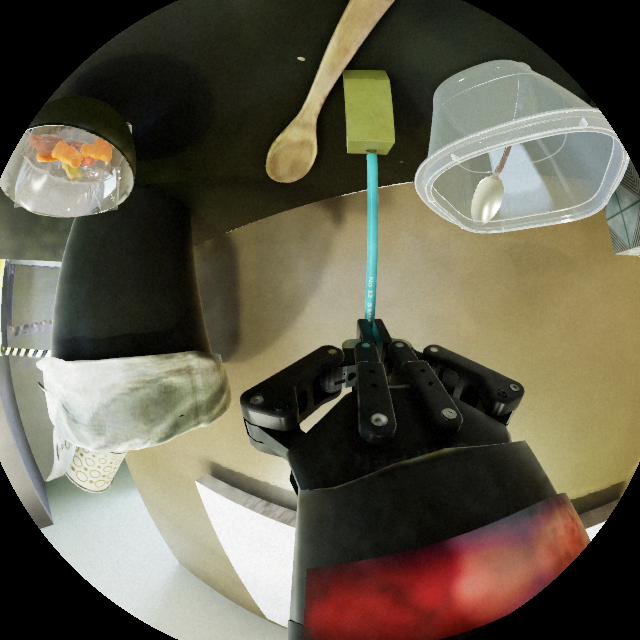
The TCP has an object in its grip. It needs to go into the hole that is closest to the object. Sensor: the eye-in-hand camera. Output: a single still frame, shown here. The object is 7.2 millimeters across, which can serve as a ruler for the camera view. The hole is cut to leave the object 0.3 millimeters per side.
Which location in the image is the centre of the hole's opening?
[371, 150]
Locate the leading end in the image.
[371, 154]
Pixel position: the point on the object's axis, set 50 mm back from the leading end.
[372, 221]
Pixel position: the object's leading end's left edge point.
[366, 154]
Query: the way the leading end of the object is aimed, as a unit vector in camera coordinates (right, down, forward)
[0.01, -0.97, -0.25]
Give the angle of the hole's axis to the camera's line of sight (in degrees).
72.9°
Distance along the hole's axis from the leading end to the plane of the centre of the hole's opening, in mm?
3.8 mm
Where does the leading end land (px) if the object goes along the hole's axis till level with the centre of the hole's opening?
[371, 149]
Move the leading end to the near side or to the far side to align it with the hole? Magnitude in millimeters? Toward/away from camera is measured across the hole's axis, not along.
Hard to tell from this view: probably between 1.0 mm to the near side and 11.0 mm to the far side. A closer look or another angle would help.
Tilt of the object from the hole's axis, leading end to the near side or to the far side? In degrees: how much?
Far side, 9.0°
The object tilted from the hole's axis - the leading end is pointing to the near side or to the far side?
Far side
